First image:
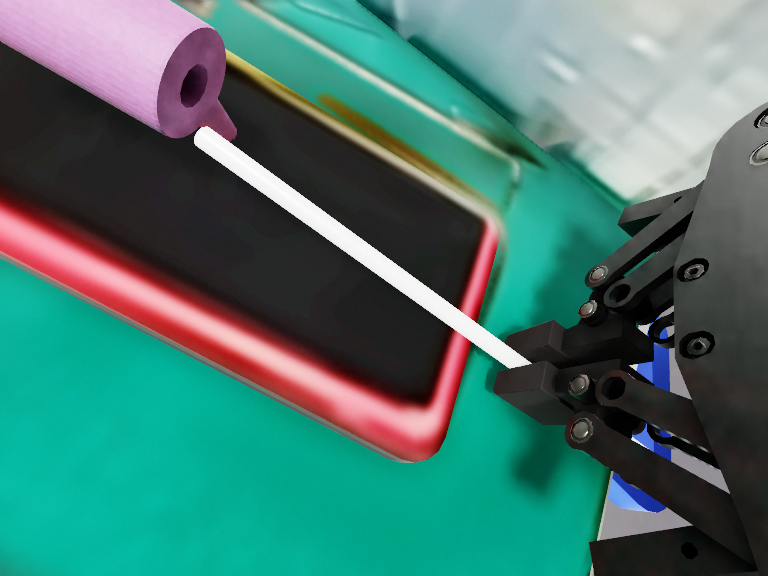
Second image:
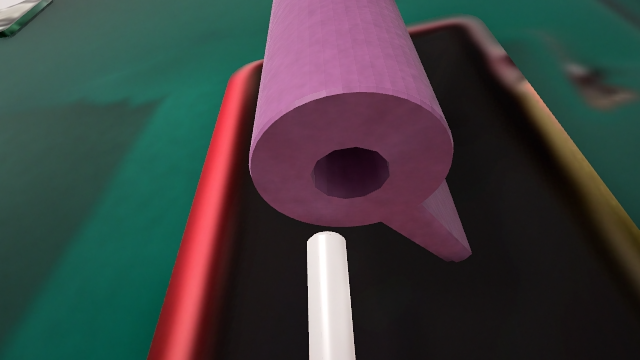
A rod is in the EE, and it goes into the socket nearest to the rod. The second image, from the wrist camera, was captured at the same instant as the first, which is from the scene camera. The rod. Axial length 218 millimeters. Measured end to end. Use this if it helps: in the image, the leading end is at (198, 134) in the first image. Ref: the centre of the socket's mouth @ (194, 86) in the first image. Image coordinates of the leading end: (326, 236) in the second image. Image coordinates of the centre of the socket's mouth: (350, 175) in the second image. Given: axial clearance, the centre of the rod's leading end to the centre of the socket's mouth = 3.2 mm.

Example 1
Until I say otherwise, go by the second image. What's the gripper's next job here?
Swing the rod's rear end 9° closer to the camera, pivoting on its leading end. Shift the rod 3.4 mm right and 7.4 mm closer to the camera. Then push it straight in.
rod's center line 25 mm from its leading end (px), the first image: (301, 208)
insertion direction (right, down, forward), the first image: [-0.86, -0.48, -0.13]
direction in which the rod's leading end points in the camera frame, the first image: [-0.79, -0.56, -0.26]
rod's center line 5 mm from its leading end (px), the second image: (328, 277)
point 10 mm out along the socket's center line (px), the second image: (360, 259)
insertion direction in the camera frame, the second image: [-0.03, -0.77, 0.64]
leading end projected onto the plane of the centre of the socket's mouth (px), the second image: (325, 214)
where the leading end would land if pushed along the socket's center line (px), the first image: (184, 125)
